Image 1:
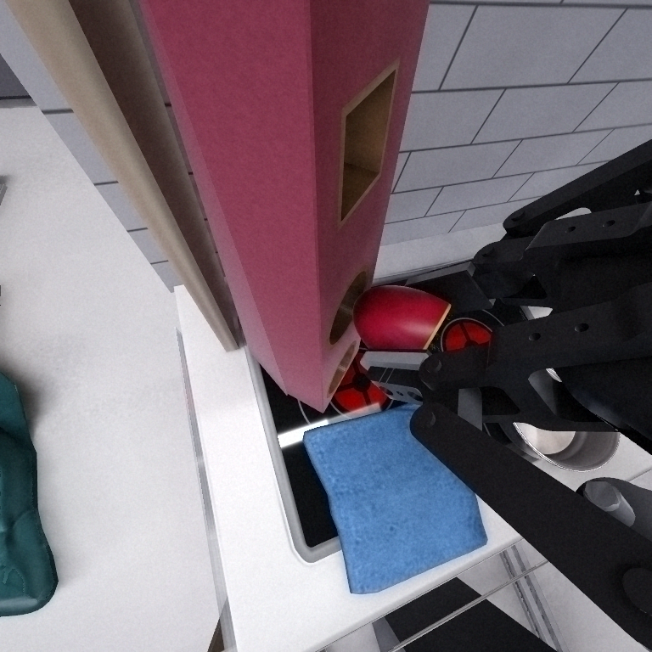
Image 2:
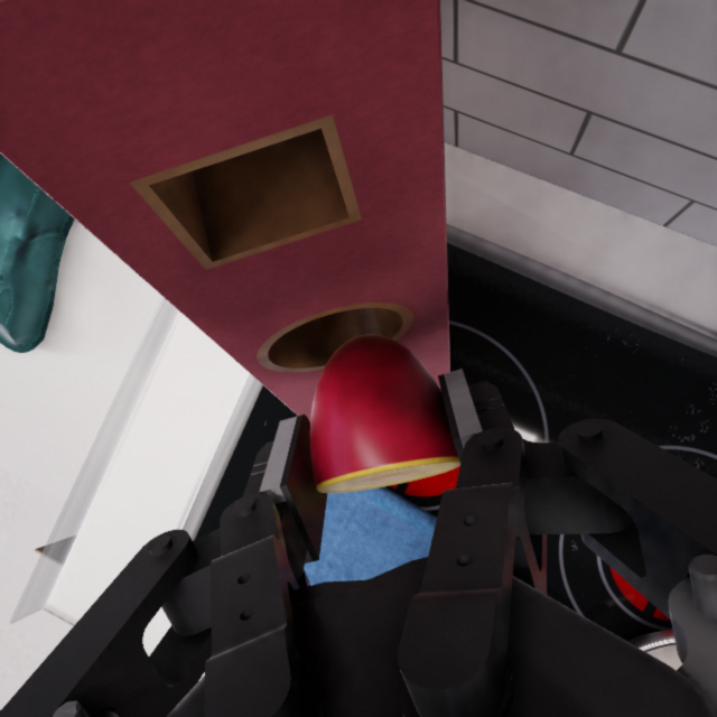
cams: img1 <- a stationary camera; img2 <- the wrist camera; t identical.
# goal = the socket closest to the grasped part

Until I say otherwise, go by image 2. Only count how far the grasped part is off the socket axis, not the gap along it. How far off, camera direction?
1.8 mm too far from the camera.
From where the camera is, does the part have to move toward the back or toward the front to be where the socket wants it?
front
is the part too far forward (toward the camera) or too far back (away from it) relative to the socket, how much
too far back, 1.8 mm
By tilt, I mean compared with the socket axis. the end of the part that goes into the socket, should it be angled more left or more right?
left
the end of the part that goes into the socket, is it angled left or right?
right
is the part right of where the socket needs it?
yes
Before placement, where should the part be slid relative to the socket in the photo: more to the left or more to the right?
It should be slid more to the left.
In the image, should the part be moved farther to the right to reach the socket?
No
